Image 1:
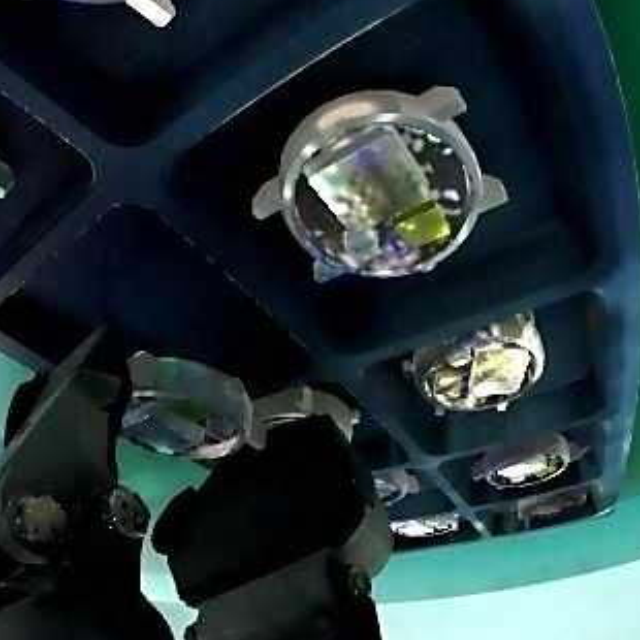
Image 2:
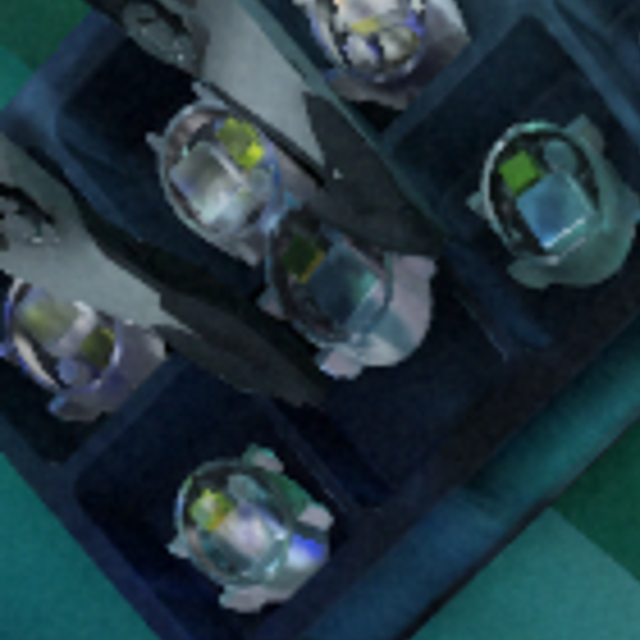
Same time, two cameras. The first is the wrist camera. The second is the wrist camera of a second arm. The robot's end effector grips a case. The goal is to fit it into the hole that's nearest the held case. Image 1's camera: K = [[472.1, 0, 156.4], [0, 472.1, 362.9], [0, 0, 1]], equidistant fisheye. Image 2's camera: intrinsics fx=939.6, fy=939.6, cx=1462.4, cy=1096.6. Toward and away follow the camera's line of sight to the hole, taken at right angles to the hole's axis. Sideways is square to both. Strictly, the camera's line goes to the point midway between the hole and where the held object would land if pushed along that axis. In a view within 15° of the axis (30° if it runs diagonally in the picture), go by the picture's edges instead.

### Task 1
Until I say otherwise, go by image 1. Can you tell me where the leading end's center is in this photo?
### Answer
(180, 395)
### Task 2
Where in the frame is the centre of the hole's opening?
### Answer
(143, 341)
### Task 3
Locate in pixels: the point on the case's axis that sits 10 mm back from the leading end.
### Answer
(172, 430)
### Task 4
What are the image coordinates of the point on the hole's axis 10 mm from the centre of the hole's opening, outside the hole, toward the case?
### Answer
(133, 375)
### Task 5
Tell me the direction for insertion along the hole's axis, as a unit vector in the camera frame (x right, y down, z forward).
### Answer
[0.20, -0.83, 0.53]
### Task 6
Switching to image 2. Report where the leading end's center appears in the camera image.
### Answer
(373, 297)
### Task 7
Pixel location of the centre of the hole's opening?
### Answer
(366, 351)
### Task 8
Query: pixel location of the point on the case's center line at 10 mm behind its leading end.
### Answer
(327, 269)
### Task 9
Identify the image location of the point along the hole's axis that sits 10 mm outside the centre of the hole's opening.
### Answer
(322, 326)
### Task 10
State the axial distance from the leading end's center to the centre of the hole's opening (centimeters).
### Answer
0.7 cm
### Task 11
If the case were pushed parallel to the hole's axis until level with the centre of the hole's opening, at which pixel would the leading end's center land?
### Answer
(403, 315)
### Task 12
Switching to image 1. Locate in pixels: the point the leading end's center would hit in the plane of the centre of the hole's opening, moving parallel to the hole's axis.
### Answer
(184, 371)
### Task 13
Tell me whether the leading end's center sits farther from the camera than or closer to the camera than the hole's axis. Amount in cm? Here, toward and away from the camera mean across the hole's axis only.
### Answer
farther, 0.9 cm
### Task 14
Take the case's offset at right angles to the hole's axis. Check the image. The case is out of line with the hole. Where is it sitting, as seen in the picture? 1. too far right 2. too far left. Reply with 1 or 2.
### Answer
1
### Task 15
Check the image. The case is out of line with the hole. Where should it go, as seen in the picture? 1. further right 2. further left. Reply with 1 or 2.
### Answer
2
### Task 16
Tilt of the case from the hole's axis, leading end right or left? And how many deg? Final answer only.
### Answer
0°
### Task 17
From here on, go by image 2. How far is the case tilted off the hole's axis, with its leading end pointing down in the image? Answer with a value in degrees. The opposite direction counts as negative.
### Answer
0
